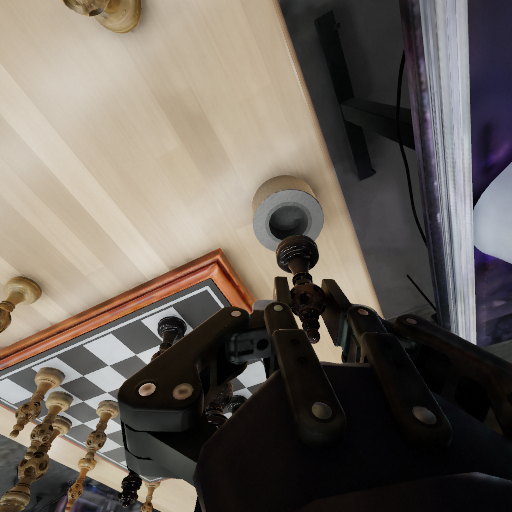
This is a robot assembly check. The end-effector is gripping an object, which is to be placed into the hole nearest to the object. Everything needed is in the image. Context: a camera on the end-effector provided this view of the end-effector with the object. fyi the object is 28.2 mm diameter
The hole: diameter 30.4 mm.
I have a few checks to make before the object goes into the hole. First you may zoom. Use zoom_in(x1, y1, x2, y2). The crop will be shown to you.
zoom_in(200, 190, 400, 390)
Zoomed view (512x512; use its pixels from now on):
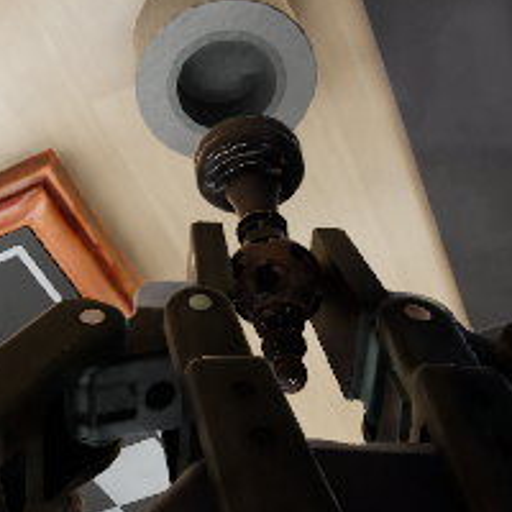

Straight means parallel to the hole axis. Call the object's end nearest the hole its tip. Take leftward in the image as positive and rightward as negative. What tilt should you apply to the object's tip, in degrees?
3°

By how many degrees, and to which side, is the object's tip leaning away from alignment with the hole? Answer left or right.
3 degrees, right

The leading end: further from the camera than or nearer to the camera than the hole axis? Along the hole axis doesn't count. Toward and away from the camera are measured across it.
Further

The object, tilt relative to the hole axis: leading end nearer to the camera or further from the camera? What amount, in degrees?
Nearer, 9 degrees

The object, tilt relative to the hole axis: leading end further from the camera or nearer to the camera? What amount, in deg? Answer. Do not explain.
Nearer, 9 degrees

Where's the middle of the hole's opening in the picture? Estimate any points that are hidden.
(226, 86)

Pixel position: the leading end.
(245, 154)

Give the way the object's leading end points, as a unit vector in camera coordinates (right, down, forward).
[-0.03, -0.67, 0.74]

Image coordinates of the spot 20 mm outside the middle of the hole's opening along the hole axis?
(235, 117)

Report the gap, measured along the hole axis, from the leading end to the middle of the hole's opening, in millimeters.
36.2 mm

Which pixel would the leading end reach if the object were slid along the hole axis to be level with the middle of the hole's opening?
(227, 92)
